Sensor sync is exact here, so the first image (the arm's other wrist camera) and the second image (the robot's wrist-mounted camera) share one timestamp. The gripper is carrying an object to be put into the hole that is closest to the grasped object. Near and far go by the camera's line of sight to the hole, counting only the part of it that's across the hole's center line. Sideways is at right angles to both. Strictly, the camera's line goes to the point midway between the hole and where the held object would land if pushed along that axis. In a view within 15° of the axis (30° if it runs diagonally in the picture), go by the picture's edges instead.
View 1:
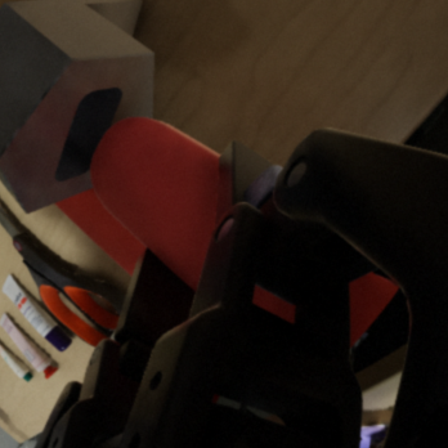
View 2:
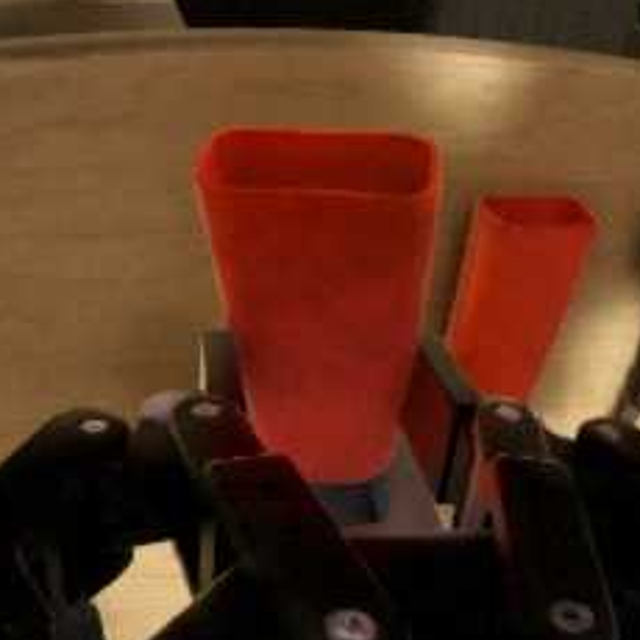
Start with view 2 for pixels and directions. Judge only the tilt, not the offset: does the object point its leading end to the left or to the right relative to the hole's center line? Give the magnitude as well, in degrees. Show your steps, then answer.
Leading end at (327, 461)
50 mm back along its center line: (326, 352)
If it were straight, that would be at (348, 352)
The difference has a component of 22.1 px to the left
At about 4.41 px/mm, that's 22.1 / 4.41 = 5.0 mm
Its back end leans asin(5.0 / 50) = 6° that way, so its leading end points to the right
=> Right, 6°
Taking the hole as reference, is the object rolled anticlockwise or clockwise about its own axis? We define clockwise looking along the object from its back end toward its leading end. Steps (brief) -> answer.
Across its leading end, its midline runs from (293, 458) to (362, 464)
Matched to the hole, that would run from (293, 468) to (361, 454)
So it's rolled about 20° clockwise
=> Clockwise
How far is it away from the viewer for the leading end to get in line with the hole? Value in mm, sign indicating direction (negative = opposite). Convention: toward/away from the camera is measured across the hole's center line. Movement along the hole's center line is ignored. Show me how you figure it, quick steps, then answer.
View 2: leading end at (327, 461), hole at (320, 498)
View 1: leading end at (108, 144), hole at (87, 136)
Let g be the gap along the axis, d the offset away from view 2's camera, and s the offset to the right in view 2
s ≈ -0.1 mm
In view 2 it looks 10.5 mm out along the axis: 0.46 g + 0.89 d = 10.5
In view 1 it looks 7.5 mm out along the axis: 0.86 g + 0.49 d + 0.16 s = 7.5
Solving: g = 2.9 mm, d = 10.3 mm
=> -10.3
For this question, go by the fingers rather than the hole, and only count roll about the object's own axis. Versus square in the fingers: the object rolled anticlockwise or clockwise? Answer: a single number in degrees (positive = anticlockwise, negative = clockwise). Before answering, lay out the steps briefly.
Across its leading end, its midline runs from (293, 458) to (362, 464)
Square in the fingers, that would run from (293, 464) to (362, 458)
So it's rolled about 11° clockwise
=> -11
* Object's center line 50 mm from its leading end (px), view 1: (217, 227)
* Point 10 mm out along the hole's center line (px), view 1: (106, 154)
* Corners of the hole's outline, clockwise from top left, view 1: (81, 92), (126, 85), (92, 170), (51, 185)
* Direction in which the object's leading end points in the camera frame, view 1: [-0.74, -0.54, 0.39]
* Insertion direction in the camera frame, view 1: [-0.70, -0.62, 0.35]
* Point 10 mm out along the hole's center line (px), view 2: (323, 481)
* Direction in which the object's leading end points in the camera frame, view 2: [0.18, 0.57, 0.80]
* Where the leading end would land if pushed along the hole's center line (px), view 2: (326, 466)
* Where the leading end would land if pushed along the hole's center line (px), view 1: (103, 140)
